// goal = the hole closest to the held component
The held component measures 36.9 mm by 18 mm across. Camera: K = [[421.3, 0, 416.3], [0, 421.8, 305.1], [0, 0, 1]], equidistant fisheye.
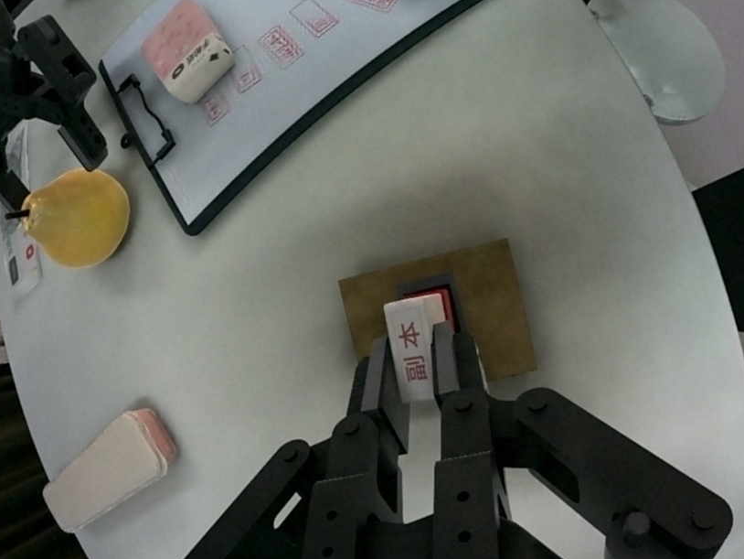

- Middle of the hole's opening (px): [436, 331]
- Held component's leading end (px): [435, 331]
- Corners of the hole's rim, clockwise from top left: [402, 294], [449, 282], [469, 368], [422, 378]
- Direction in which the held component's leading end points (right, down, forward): [0.16, -0.04, 0.99]
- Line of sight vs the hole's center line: 6.9°
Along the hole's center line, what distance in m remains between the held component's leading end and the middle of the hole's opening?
Unclear when looking along the axis: about 0.0000 to 0.0200 m. A side view would help.
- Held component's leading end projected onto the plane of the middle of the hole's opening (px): [436, 330]
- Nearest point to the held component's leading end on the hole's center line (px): [435, 332]
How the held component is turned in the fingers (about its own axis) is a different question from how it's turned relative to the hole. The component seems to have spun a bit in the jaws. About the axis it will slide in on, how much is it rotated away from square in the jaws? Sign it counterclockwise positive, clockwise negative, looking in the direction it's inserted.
-5.0°
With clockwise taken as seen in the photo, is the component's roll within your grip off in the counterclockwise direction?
No
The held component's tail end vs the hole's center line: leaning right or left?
Left
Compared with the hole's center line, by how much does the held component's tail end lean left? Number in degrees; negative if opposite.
+2.1
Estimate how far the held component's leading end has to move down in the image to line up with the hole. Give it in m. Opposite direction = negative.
+0.0003
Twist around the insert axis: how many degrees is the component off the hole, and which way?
3.2°, clockwise
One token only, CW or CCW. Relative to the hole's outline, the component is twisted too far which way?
CW
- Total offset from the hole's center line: 0.0003 m
